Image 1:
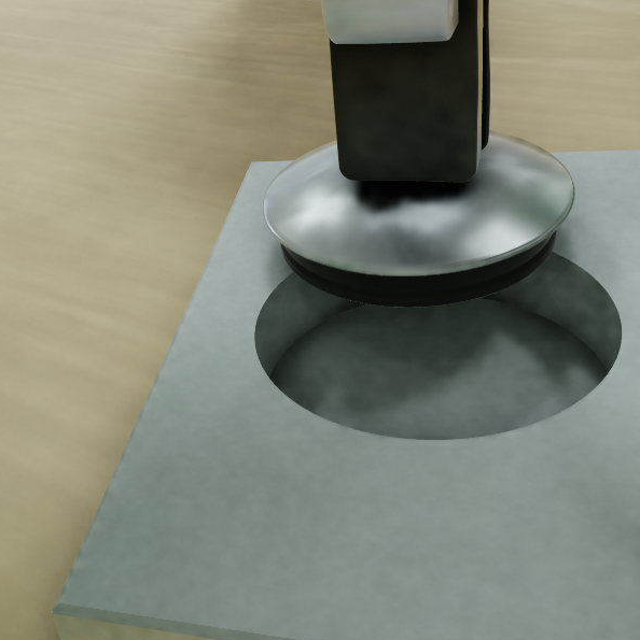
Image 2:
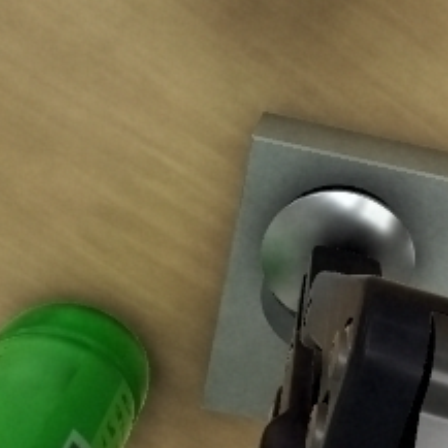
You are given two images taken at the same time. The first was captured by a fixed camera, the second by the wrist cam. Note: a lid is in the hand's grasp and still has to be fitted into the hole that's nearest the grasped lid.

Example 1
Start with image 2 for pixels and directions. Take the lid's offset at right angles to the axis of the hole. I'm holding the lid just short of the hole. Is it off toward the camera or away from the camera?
It's off toward the camera.
